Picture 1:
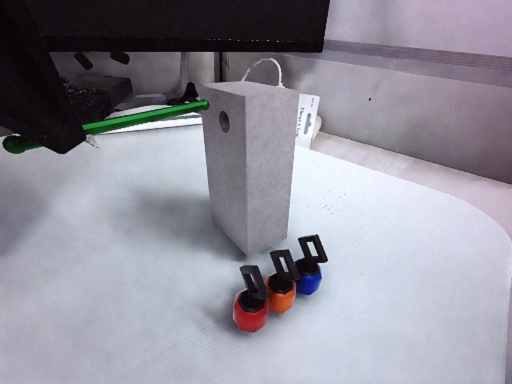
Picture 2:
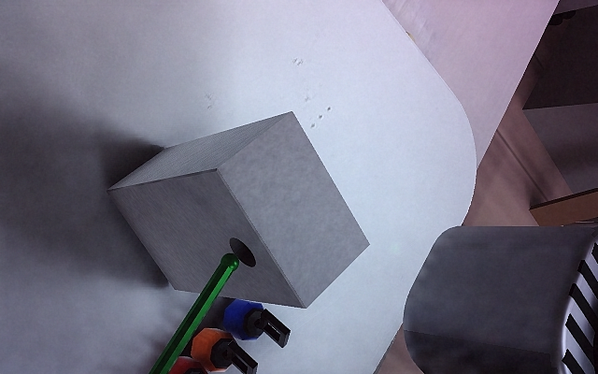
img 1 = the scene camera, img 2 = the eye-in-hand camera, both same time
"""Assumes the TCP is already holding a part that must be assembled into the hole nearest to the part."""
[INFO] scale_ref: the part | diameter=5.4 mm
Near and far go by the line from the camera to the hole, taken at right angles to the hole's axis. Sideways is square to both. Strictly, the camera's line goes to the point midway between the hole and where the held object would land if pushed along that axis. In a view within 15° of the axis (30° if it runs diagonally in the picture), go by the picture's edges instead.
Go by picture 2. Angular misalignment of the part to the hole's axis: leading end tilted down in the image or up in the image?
up
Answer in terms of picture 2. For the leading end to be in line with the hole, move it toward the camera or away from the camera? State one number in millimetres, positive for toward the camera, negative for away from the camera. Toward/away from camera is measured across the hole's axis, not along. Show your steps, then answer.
Picture 2: leading end at [234, 254], hole at [242, 252]
Picture 1: leading end at [208, 104], hole at [224, 121]
Let g be the gap along the axis, d the offset away from picture 2's camera, and s the offset downward in picture 2
s ≈ -0.9 mm
In picture 2 it looks 2.0 mm out along the axis: 0.92 g + 0.39 d = 2.0
In picture 1 it looks -9.5 mm across the axis (down is positive): 1.0 d - 0.06 s = -9.5
Solving: g = 6.2 mm, d = -9.6 mm
So: -9.6
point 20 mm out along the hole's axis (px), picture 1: [186, 127]
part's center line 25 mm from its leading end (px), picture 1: [164, 113]
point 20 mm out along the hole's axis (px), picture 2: [193, 295]
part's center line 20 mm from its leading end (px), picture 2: [195, 315]
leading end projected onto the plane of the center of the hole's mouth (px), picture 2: [250, 241]
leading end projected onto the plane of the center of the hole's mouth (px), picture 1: [219, 102]
